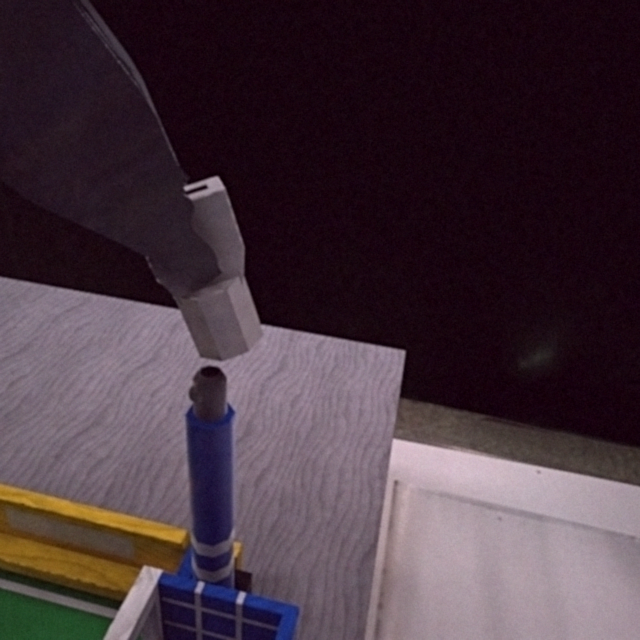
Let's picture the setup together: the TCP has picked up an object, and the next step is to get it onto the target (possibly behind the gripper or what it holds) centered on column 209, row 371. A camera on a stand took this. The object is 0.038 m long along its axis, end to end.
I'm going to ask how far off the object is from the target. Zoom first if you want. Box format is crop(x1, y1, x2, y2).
crop(170, 270, 310, 410)
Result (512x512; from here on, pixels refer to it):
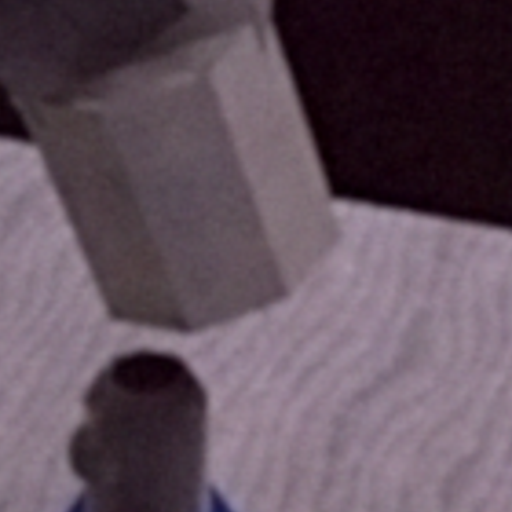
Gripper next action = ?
Swing the object's top 17 degrees to the right and 2 degrees away from the viewer, pivoting on its lower end. Shift the object 5.0 mm to the left and 1.1 mm toward the viewer. Then slide it straight on.
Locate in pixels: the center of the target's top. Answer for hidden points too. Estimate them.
(145, 372)
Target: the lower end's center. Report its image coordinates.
(219, 254)
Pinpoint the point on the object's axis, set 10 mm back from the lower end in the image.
(173, 133)
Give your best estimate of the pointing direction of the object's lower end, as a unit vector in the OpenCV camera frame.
[0.21, 0.80, 0.57]
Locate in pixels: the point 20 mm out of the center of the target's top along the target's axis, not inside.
(140, 116)
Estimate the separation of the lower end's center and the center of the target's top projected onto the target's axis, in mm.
8.8
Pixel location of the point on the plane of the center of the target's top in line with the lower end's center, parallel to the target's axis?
(219, 361)
